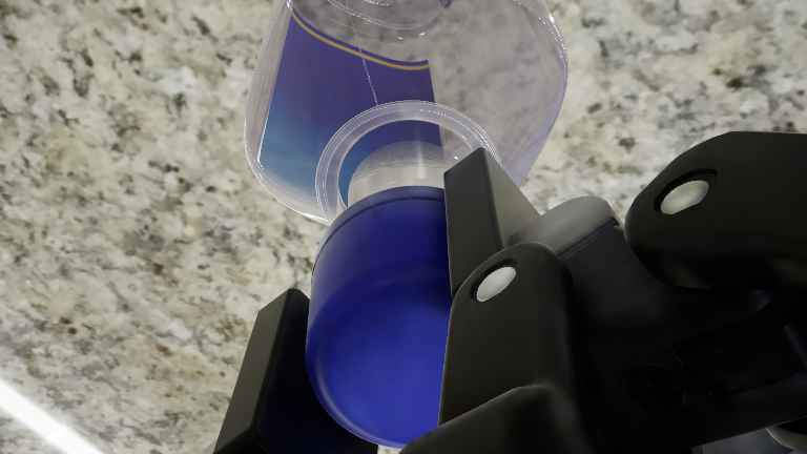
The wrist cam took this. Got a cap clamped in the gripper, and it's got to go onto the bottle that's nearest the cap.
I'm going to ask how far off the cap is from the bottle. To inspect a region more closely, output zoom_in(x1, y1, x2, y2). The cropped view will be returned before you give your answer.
zoom_in(220, 90, 550, 420)
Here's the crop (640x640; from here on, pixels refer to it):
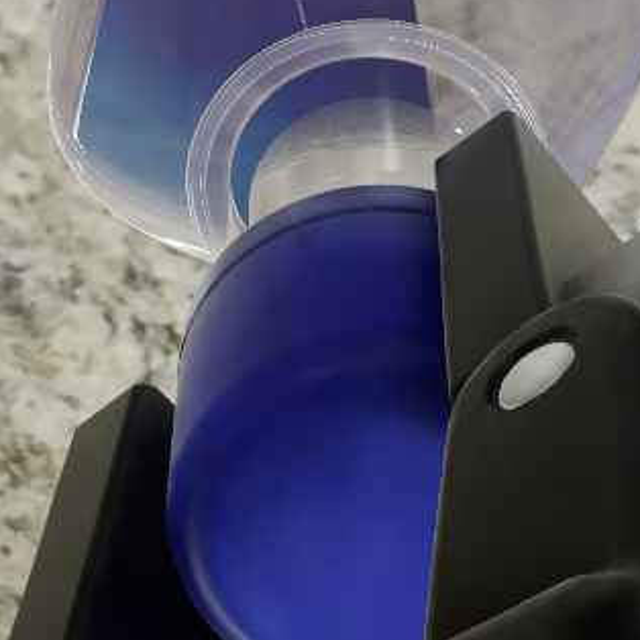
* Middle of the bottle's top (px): (378, 305)
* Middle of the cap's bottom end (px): (377, 360)
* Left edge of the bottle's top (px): (222, 317)
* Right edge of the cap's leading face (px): (573, 344)
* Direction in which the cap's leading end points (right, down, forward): [-0.03, -0.47, 0.88]
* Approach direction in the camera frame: [-0.03, -0.54, 0.84]
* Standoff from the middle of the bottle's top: 7.3 mm
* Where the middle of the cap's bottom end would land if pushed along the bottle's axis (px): (373, 308)
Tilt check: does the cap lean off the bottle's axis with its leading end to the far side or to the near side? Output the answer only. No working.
Far side
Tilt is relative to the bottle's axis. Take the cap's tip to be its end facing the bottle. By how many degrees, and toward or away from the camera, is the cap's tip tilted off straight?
5 degrees, away from the camera.
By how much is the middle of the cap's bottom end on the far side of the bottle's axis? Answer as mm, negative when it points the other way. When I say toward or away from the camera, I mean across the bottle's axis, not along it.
0.2
